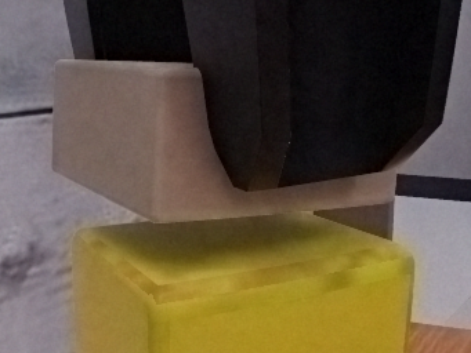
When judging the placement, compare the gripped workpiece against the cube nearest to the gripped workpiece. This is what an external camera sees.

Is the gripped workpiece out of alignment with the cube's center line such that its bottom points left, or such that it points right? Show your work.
Bottom at (213,189)
10 mm back along its center line: (217,101)
If it were straight, that would be at (212,101)
The difference has a component of 4.8 px right
At about 8.88 px/mm, that's 4.8 / 8.88 = 0.5 mm
Its tail end leans asin(0.5 / 10) = 3° that way, so its bottom points left
So: left
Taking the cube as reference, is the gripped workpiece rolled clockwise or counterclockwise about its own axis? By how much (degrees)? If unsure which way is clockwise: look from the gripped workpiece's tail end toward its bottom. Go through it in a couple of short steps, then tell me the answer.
Across its bottom, its midline runs from (92,195) to (314,182)
Matched to the cube, that would run from (87,192) to (320,184)
So it's rolled about 5° counterclockwise
So: counterclockwise, 5°
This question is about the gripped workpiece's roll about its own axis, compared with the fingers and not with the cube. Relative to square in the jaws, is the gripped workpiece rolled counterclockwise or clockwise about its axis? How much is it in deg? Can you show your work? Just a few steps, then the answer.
Across its bottom, its midline runs from (92,195) to (314,182)
Square in the fingers, that would run from (87,192) to (320,184)
So it's rolled about 6° counterclockwise
So: counterclockwise, 6°
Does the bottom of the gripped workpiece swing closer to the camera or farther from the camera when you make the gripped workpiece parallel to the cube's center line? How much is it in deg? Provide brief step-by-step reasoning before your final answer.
Bottom at (213,189)
10 mm back along its center line: (217,101)
If it were straight, that would be at (212,101)
The difference has a component of 0.2 px farther from the camera
At about 0.67 px/mm, that's 0.2 / 0.67 = 0.3 mm
Its tail end leans asin(0.3 / 10) = 2° that way, so its bottom points closer to the camera
So: farther, 2°
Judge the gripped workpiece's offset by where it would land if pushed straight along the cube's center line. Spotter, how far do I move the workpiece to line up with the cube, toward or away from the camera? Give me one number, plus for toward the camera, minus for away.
+4.1 mm
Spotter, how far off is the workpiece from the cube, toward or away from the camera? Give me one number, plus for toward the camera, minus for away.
-4.1 mm
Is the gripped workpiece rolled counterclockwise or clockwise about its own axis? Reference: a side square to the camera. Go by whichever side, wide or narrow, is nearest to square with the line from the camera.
counterclockwise
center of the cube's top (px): (234,235)
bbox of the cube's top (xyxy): [72, 198, 420, 292]
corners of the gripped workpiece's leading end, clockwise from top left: (49,172), (249,166), (397,204), (153,226)
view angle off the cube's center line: 75°
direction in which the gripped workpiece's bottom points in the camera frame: [-0.04, 1.00, 0.06]
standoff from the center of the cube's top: 4.4 mm
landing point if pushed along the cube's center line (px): (213,226)
